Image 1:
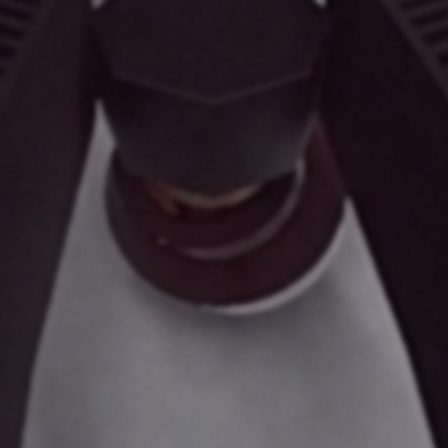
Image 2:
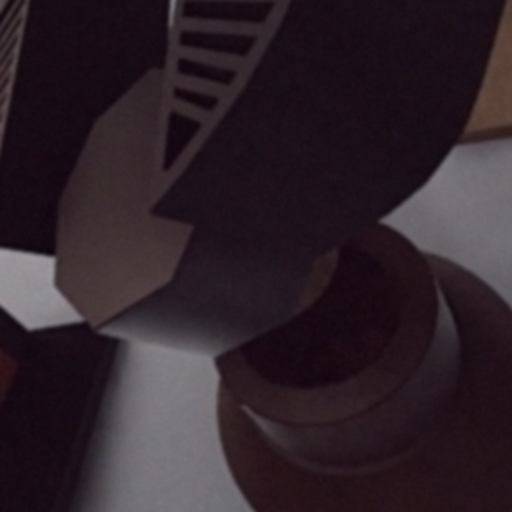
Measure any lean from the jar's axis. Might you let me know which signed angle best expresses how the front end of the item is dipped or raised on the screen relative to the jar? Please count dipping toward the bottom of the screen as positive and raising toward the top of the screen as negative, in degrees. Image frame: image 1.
+23°

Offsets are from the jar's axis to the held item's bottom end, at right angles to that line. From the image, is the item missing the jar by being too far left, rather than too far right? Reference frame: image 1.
No

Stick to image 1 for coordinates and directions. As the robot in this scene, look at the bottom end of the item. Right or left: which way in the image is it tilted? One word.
left

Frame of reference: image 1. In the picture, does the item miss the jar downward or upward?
It misses downward in the picture.

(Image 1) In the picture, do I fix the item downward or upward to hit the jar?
Fix it upward in the picture.
